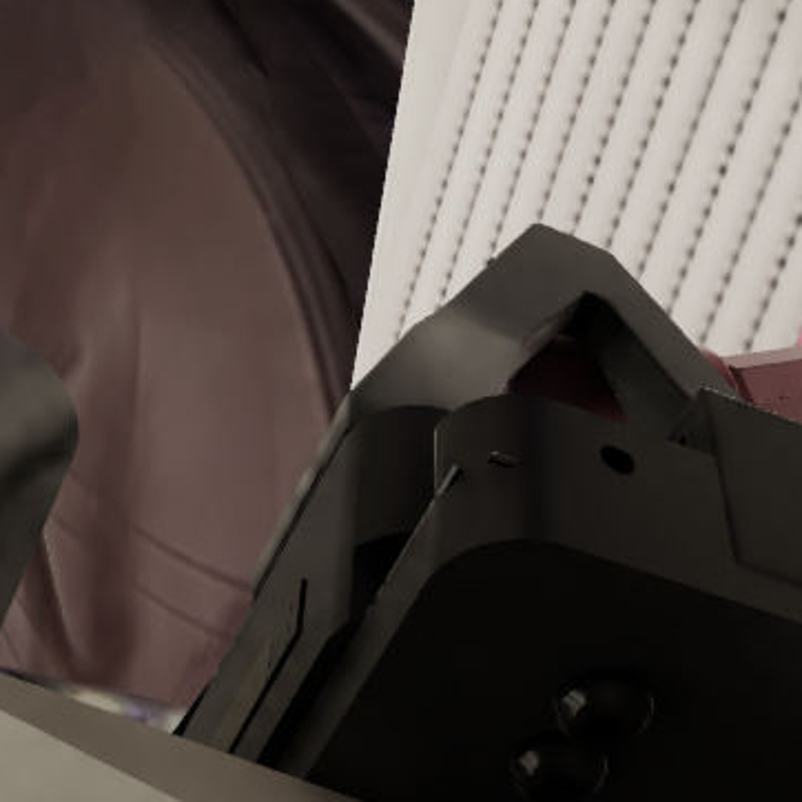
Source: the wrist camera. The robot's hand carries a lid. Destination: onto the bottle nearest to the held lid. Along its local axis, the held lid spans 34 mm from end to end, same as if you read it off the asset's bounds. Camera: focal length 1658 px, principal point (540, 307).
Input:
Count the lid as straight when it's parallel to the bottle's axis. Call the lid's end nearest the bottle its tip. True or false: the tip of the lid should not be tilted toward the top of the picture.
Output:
False

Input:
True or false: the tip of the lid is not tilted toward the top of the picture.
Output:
True

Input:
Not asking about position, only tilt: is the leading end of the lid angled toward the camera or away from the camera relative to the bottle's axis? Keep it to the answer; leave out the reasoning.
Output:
toward

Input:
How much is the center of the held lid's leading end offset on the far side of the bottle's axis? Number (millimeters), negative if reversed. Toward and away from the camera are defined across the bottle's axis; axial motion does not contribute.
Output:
-0.2
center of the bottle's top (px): (716, 407)
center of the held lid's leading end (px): (700, 410)
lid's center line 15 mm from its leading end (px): (604, 400)
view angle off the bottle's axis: 40 deg
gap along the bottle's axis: 3.4 mm
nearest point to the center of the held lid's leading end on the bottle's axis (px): (699, 410)
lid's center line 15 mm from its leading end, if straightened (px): (620, 424)
